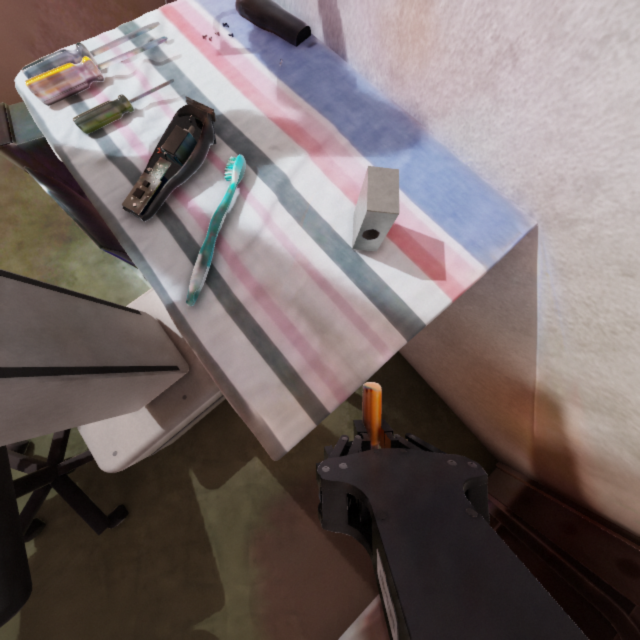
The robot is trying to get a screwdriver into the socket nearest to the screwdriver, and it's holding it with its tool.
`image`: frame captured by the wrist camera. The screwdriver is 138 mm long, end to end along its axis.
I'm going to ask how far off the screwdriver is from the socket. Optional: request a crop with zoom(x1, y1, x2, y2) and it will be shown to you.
zoom(180, 140, 520, 480)
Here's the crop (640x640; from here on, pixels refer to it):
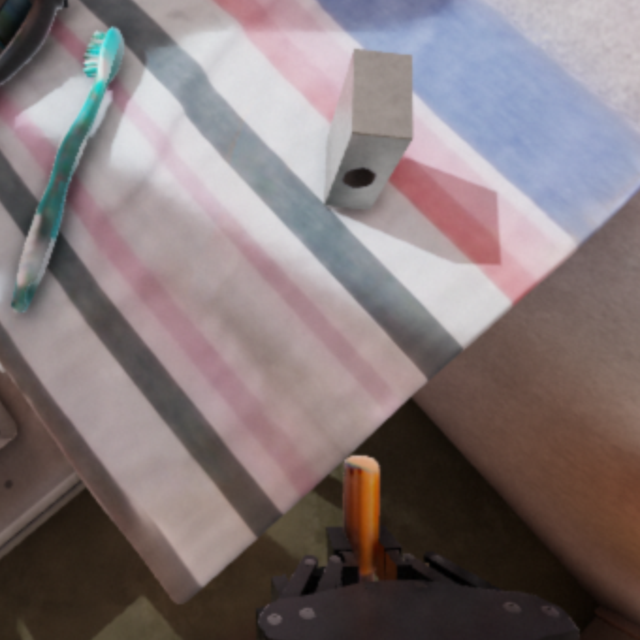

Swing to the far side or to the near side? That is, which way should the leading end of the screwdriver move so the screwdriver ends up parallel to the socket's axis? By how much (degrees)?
far side, 15°
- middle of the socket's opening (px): (359, 178)
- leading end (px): (361, 457)
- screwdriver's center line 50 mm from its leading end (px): (360, 570)
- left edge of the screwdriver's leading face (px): (346, 456)
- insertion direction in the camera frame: [0.07, -0.97, 0.21]
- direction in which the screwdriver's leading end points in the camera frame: [-0.01, -1.00, -0.04]
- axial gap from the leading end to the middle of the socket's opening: 138.2 mm
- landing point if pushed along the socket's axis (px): (366, 175)
